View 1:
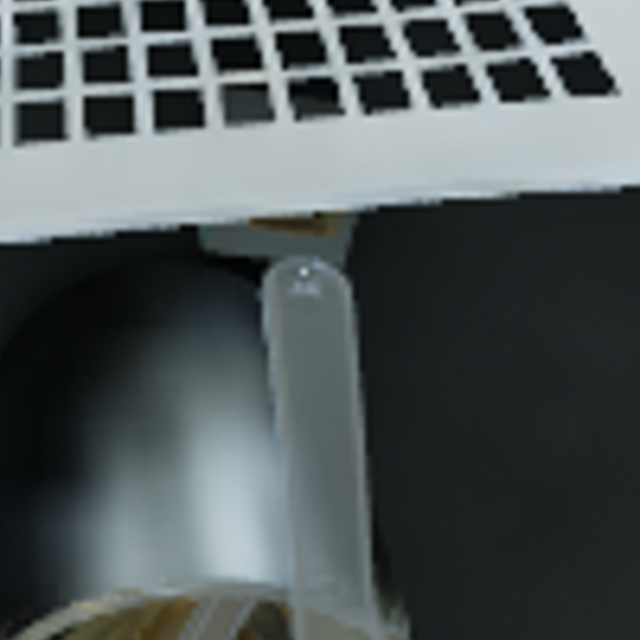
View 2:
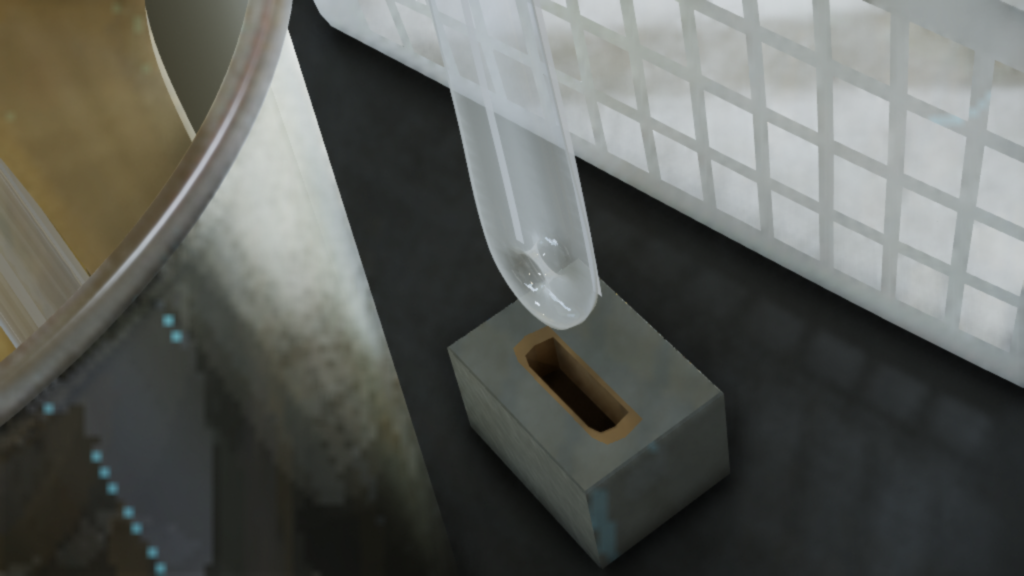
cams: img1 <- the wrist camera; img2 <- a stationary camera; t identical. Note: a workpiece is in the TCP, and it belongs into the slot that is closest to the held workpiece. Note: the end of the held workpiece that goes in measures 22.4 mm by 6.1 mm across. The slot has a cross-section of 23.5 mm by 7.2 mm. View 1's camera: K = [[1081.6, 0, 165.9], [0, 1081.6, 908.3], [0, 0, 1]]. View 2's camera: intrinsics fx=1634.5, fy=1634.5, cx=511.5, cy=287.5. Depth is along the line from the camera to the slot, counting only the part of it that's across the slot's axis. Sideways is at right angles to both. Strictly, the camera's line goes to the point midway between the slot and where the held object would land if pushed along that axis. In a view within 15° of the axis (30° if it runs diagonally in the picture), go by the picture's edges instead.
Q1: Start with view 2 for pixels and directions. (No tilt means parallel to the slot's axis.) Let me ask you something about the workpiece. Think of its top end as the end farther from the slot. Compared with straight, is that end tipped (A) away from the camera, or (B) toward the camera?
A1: A

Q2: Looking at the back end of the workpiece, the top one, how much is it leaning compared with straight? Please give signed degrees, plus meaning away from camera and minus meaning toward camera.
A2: +7°

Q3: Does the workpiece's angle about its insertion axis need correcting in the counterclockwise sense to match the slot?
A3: No.

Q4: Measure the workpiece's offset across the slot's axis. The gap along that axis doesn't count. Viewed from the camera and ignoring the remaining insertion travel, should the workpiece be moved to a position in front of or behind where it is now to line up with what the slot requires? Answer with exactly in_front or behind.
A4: behind
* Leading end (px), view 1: (302, 266)
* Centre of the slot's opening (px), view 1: (291, 216)
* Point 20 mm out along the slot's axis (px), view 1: (301, 254)
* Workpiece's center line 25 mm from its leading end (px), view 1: (307, 312)
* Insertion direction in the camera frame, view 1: [-0.08, -0.85, 0.52]
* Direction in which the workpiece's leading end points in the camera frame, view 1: [0.02, -0.81, 0.58]
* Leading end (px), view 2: (551, 316)
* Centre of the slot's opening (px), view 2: (574, 384)
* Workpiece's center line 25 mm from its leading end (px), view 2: (528, 207)
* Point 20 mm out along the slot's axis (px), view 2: (560, 317)
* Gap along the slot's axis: 22.4 mm
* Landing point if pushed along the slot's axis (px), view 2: (567, 392)
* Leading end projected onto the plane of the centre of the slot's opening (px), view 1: (291, 223)

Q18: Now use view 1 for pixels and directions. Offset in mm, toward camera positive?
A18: -1.8 mm

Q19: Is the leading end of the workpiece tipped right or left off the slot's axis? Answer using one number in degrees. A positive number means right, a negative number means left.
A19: 4

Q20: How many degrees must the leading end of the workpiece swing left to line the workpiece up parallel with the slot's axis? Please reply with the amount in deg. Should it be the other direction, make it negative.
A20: 4
